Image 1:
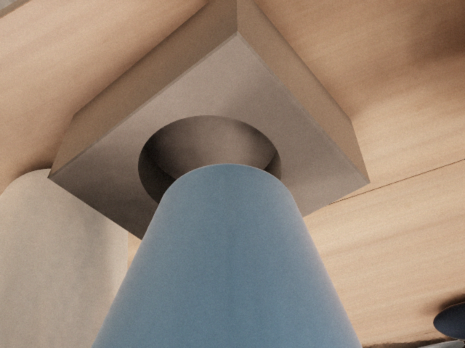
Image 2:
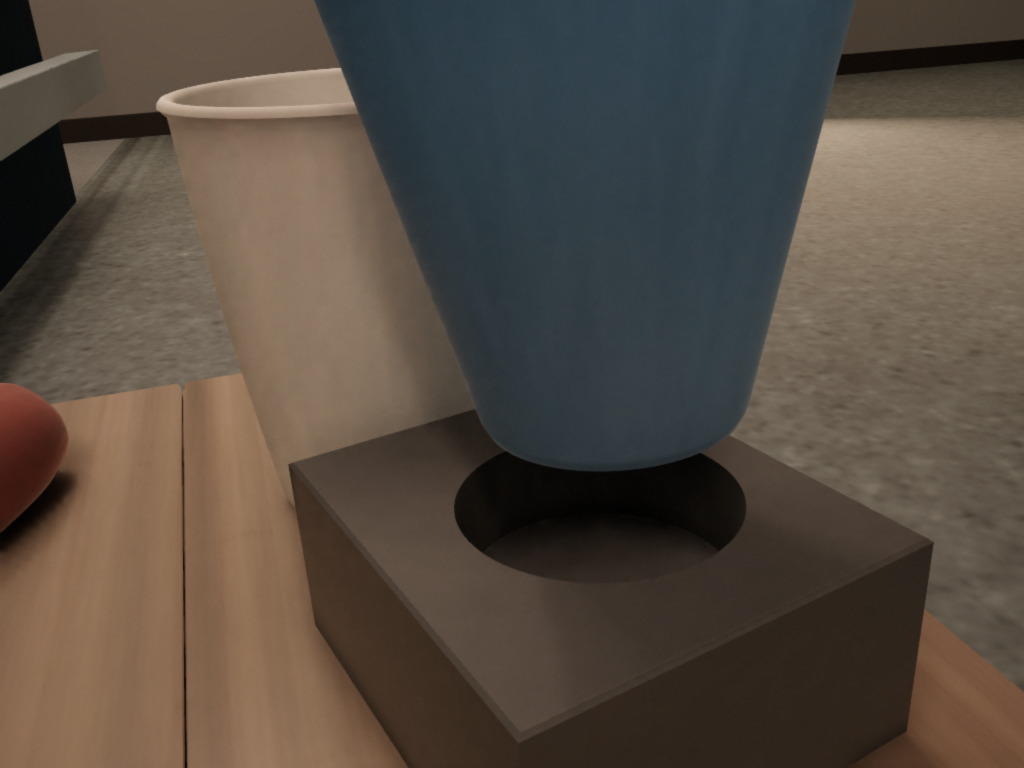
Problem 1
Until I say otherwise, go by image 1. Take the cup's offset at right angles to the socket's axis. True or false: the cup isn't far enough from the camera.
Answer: True

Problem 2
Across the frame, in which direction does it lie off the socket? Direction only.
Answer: right

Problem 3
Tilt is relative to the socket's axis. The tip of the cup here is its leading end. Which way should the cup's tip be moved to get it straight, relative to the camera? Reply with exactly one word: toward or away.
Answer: away
